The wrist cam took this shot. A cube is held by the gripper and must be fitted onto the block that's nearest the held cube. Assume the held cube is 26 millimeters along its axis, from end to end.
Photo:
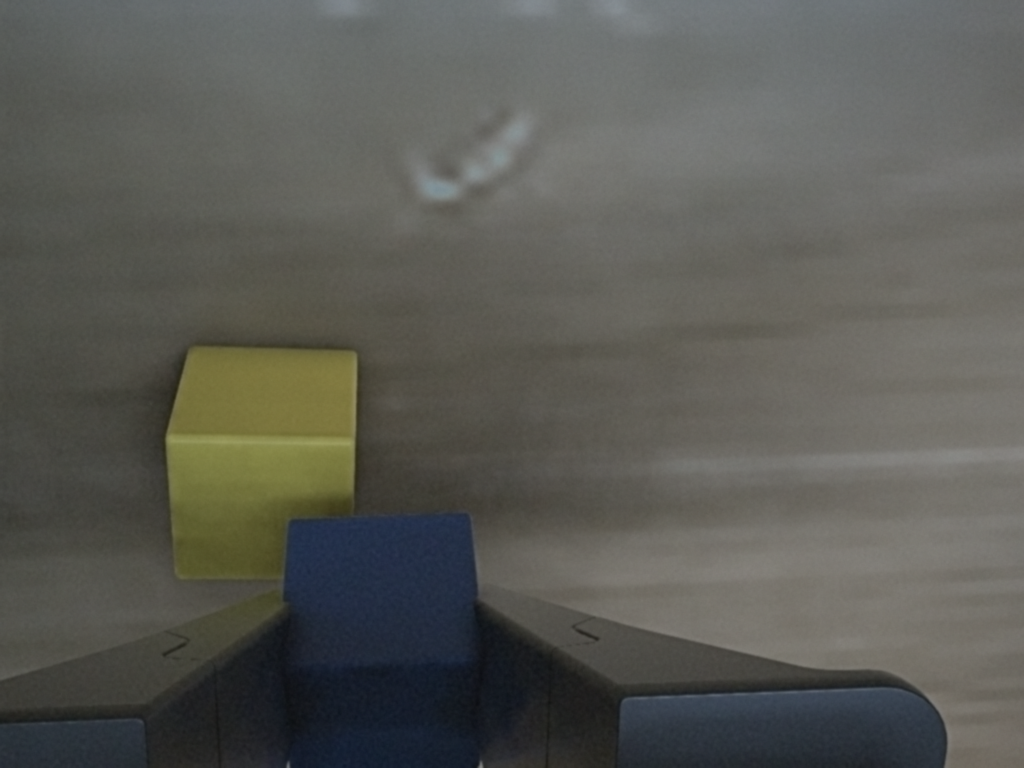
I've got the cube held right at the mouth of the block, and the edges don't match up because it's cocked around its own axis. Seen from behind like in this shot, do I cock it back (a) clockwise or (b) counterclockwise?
a

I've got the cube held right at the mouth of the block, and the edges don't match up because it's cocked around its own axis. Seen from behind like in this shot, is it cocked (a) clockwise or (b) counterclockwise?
b

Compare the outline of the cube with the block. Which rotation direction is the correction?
Clockwise

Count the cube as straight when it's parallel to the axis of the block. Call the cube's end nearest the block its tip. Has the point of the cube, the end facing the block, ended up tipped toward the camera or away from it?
Toward the camera

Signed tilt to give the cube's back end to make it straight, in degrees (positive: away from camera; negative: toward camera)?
-7°

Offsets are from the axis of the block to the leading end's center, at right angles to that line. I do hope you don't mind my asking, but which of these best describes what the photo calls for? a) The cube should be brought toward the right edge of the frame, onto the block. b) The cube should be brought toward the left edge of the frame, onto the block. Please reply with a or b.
b

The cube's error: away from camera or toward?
Away from the camera.
